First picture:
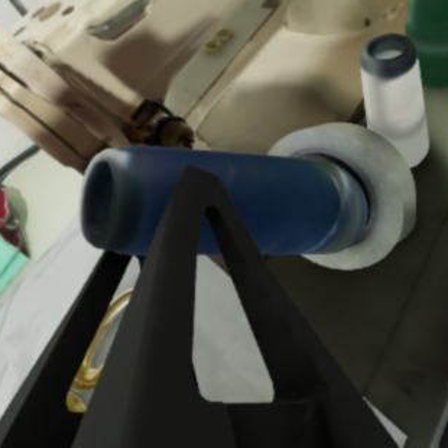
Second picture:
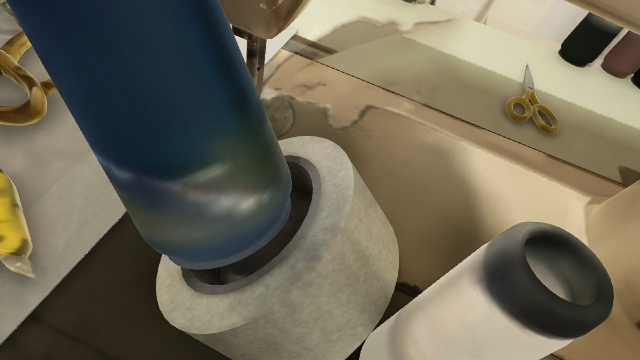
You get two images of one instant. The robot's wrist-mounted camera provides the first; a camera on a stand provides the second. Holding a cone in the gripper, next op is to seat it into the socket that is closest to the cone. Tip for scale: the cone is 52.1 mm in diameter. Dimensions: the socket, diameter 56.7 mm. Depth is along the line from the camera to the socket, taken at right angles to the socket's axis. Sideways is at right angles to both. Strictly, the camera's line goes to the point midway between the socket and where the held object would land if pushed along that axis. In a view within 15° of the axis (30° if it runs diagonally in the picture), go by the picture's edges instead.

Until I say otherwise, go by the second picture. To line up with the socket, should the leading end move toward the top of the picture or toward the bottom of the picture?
Up
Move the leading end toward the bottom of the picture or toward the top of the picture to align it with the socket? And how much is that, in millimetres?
5.5 mm up
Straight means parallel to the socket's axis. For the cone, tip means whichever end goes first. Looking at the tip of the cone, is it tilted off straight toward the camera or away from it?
Away
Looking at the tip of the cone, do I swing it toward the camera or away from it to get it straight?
Toward
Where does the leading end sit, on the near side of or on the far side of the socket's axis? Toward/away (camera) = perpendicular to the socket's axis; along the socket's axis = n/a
Near side
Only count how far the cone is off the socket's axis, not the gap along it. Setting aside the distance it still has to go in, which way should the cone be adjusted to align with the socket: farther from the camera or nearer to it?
Farther
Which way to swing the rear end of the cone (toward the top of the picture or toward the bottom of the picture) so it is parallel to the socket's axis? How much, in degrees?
17° down
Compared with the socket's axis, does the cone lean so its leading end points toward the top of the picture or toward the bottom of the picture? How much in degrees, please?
17° down
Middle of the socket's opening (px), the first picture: (320, 197)
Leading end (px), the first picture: (327, 204)
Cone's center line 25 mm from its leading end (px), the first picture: (304, 204)
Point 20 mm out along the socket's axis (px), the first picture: (308, 206)
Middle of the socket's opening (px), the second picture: (247, 216)
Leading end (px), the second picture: (228, 219)
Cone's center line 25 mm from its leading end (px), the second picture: (200, 160)
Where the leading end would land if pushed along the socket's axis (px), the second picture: (241, 230)
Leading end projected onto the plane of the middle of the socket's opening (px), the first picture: (331, 201)
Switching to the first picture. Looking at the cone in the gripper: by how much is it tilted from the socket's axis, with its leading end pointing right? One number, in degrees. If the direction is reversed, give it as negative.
+10
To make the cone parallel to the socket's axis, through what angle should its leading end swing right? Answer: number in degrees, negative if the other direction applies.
-10
